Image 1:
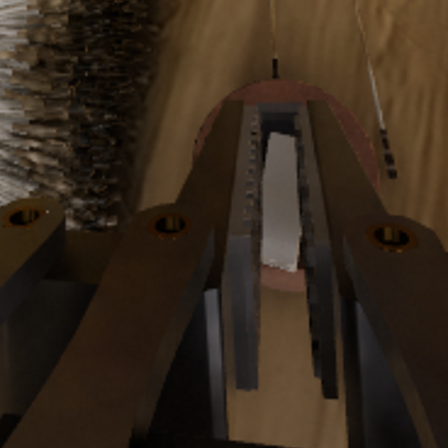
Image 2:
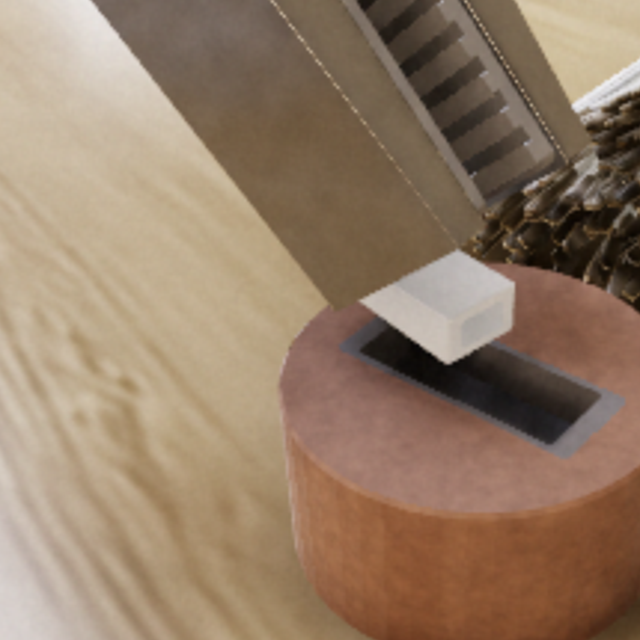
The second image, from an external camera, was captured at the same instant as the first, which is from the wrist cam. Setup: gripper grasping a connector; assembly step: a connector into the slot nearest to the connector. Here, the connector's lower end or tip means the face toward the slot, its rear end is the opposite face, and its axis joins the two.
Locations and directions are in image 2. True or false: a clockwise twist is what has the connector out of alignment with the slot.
True

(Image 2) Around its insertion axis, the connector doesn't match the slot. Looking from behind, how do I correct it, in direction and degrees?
Counter-clockwise by 11.9°

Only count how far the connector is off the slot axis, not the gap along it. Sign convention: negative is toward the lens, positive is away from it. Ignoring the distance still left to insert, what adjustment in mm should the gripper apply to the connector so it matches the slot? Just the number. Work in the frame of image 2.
-6.4

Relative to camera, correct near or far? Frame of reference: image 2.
Near

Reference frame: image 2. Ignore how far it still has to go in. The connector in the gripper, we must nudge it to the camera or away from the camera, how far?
To the camera, 6.4 mm.

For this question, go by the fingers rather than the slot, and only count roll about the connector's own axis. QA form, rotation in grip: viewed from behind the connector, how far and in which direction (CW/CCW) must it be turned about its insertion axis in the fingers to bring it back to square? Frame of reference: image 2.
11.8° CCW

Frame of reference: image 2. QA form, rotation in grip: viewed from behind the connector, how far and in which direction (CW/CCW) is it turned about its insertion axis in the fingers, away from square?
11.8° CW

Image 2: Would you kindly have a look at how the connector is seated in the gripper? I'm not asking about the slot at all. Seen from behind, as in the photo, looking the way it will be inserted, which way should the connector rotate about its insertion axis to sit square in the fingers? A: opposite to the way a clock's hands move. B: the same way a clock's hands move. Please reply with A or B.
A

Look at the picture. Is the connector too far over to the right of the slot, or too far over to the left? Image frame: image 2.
left
